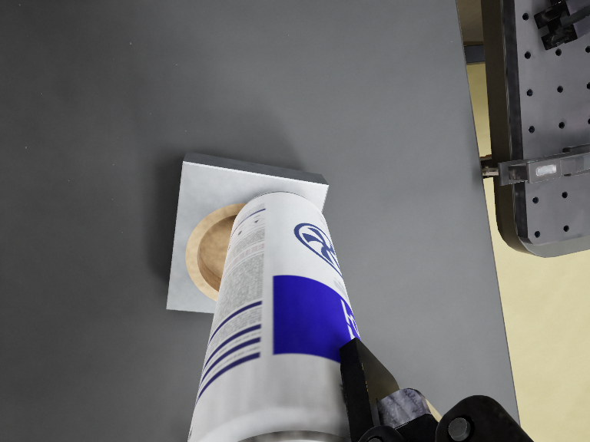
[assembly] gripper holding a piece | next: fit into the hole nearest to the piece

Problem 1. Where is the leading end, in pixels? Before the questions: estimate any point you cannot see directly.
[280, 233]

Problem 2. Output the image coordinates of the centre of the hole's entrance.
[245, 257]

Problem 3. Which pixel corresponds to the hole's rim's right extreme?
[292, 250]

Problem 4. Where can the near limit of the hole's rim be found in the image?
[238, 214]

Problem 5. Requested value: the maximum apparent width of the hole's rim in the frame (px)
96

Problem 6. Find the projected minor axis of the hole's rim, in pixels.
84

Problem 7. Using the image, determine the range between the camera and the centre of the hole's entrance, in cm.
27.7 cm

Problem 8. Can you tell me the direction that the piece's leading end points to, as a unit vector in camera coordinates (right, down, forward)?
[-0.05, -0.41, 0.91]

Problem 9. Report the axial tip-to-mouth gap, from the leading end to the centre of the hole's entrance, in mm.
11.2

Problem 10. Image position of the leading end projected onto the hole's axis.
[246, 266]

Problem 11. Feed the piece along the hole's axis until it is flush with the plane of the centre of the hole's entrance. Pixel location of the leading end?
[278, 226]

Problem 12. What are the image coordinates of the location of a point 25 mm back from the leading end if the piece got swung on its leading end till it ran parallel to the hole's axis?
[284, 251]

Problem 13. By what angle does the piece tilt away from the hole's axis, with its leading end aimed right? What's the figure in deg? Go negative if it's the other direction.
5

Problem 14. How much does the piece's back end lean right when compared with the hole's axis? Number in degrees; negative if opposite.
-5

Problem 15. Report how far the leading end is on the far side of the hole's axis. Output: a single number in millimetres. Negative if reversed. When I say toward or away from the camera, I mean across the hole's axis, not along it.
-19.6

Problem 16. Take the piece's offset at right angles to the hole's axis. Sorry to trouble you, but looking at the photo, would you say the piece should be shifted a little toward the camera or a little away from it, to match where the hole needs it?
away
